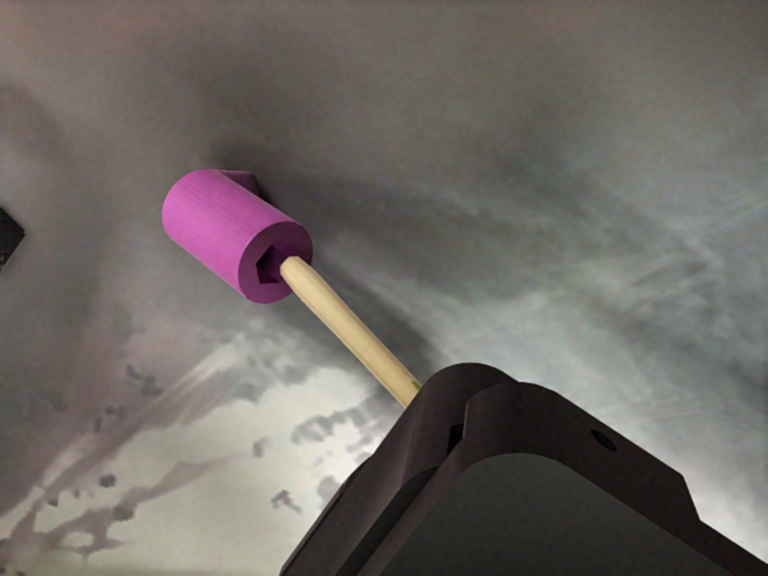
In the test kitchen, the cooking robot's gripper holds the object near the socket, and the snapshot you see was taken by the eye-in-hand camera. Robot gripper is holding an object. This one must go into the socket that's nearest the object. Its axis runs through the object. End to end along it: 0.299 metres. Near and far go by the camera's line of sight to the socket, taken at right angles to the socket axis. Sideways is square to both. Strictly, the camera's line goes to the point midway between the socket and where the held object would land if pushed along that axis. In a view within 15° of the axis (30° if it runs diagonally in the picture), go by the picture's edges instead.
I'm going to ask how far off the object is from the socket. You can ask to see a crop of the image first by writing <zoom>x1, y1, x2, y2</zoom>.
<zoom>240, 220, 380, 360</zoom>
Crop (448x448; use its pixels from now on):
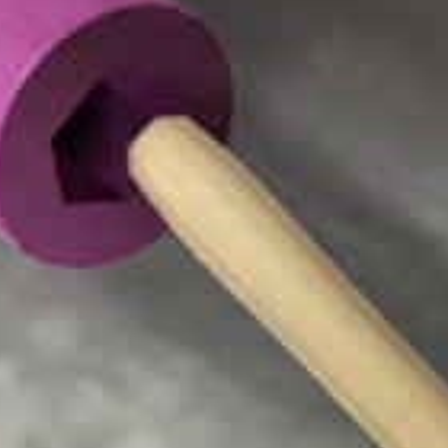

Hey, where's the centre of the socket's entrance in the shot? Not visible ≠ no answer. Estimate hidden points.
[116, 138]

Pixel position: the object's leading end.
[148, 134]

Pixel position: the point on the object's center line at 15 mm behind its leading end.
[265, 258]

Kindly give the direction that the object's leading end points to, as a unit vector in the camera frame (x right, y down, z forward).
[-0.62, -0.61, 0.50]

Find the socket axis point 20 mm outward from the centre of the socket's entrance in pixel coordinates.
[277, 252]

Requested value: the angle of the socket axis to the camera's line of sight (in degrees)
44

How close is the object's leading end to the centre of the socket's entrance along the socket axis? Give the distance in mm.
2 mm

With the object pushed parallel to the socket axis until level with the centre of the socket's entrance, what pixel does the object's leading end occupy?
[136, 126]

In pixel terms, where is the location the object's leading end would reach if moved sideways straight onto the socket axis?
[128, 146]

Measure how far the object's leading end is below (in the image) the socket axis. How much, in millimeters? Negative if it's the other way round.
-2

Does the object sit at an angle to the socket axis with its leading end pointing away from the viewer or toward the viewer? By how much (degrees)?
10° toward

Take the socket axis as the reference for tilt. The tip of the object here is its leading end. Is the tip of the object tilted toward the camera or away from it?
toward

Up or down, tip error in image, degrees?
Up 9°

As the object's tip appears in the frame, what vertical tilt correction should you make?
Tip tilted down

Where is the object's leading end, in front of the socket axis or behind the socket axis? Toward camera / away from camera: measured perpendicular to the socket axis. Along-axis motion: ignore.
Behind

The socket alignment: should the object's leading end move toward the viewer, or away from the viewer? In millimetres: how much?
1 mm toward
